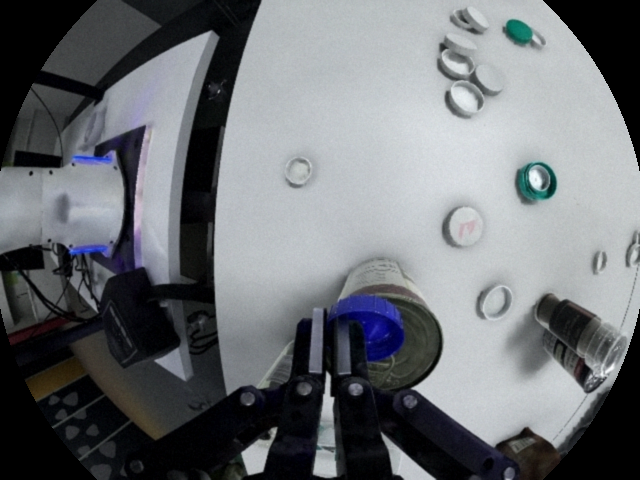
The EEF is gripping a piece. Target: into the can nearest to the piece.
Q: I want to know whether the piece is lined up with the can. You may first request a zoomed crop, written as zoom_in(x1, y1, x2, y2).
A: zoom_in(210, 150, 510, 450)
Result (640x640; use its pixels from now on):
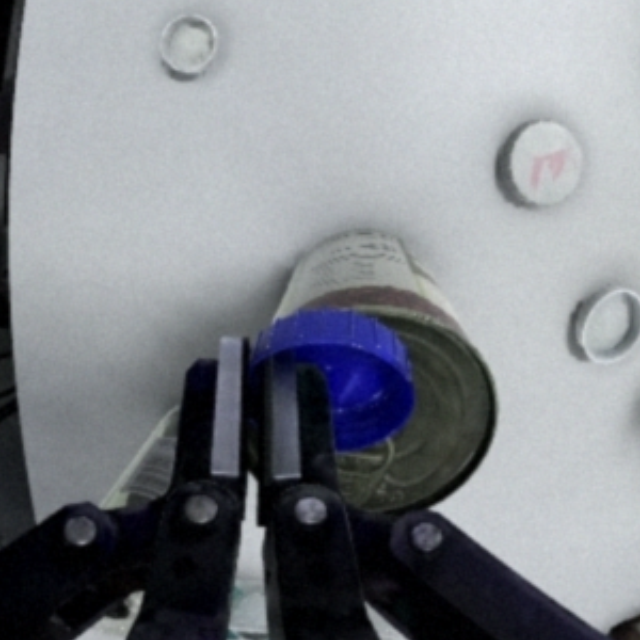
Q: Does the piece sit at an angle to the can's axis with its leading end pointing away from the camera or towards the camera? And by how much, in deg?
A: towards, 19.1 degrees
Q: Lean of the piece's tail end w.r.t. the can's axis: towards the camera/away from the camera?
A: away
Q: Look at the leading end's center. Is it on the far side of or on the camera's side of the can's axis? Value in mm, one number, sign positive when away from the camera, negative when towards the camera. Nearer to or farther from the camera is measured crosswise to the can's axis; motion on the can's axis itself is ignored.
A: -25.2
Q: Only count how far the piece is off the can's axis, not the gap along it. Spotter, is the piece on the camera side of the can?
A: Yes
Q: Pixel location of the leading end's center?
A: [328, 367]
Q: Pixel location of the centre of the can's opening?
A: [366, 433]
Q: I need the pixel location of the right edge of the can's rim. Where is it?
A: [494, 427]
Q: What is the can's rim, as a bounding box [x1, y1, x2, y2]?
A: [236, 312, 495, 522]
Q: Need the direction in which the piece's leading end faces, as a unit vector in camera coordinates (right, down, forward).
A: [0.22, -0.43, 0.87]
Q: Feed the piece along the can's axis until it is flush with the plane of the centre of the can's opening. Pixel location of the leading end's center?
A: [330, 352]
